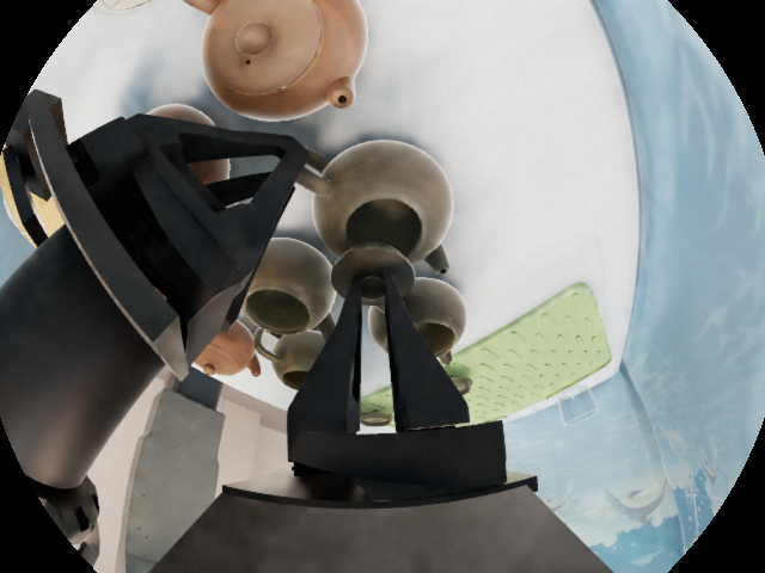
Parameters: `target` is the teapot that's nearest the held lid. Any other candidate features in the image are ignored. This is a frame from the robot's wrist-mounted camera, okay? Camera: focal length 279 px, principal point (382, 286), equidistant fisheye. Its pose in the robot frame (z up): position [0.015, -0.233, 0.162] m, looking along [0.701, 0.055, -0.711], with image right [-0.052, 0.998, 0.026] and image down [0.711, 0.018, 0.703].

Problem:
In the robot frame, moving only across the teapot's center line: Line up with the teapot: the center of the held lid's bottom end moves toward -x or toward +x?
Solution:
-x
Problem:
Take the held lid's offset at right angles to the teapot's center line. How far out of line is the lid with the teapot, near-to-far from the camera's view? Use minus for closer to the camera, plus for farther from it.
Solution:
+20 mm
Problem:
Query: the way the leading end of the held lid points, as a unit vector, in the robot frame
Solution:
[-0.09, 0.00, -1.00]
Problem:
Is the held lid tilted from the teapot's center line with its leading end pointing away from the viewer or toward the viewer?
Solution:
Toward
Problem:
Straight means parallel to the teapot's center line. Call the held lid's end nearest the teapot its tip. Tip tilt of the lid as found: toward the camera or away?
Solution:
As found, the tip is tilted 5° toward the camera.
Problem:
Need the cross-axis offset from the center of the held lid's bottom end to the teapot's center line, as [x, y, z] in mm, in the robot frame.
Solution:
[-20.1, 5.0, 0.0]
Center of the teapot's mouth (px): (383, 233)
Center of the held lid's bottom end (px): (372, 266)
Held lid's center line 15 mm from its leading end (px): (372, 287)
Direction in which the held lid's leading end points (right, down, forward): [-0.03, -0.76, 0.65]
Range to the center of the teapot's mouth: 14.3 cm
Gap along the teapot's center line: 3 mm
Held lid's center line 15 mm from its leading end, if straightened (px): (372, 285)
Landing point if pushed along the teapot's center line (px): (372, 262)
